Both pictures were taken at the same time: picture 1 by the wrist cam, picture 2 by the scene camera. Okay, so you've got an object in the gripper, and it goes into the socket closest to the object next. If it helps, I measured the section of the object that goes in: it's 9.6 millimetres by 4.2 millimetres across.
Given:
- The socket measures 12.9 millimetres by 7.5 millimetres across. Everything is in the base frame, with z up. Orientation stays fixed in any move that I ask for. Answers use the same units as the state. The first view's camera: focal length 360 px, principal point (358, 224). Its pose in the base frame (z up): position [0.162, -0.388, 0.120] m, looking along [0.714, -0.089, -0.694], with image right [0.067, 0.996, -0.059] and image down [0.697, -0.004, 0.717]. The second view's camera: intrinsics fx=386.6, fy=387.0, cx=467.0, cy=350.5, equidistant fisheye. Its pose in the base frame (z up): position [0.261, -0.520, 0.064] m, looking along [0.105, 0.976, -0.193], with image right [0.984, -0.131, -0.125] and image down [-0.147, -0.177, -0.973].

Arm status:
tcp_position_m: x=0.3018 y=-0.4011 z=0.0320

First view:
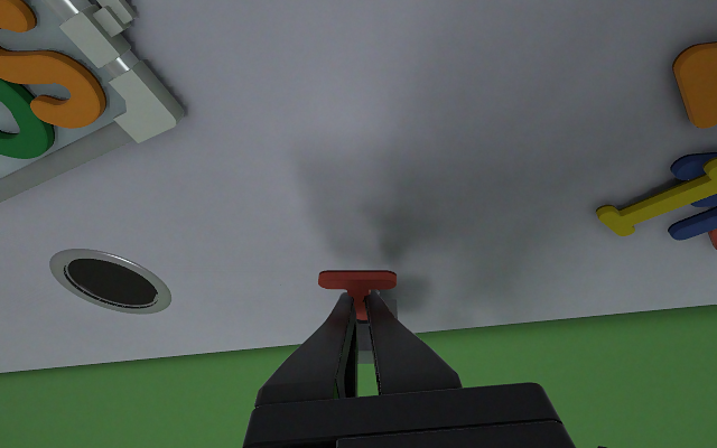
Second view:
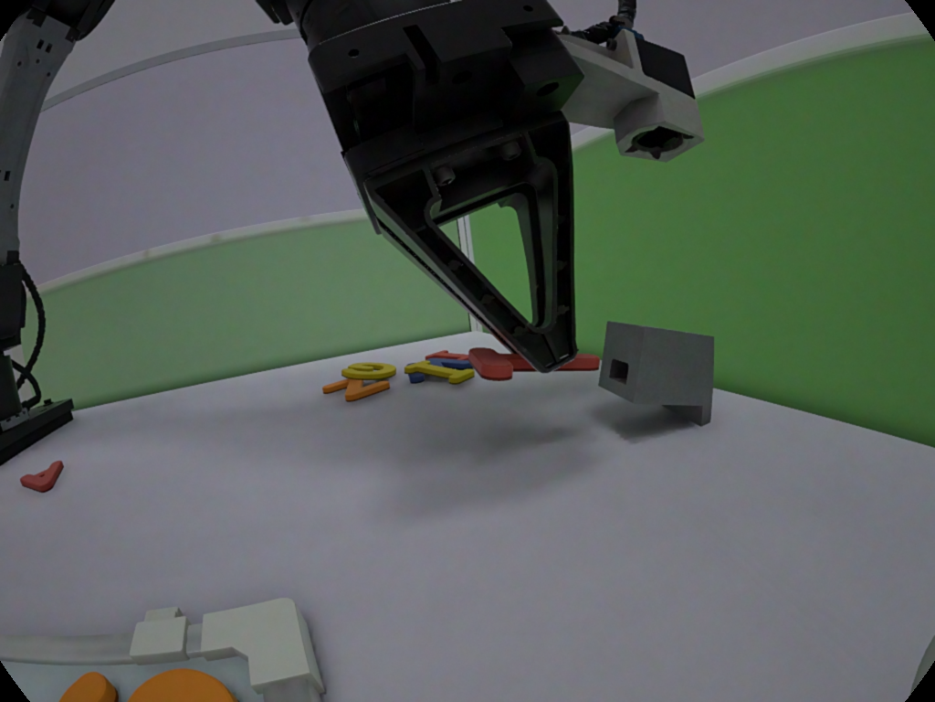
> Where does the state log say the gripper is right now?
x=0.3018 y=-0.4011 z=0.0320

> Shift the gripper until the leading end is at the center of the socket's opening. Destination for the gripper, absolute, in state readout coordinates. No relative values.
x=0.3112 y=-0.3990 z=0.0266

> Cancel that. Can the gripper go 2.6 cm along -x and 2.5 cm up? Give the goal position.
x=0.2758 y=-0.4011 z=0.0570
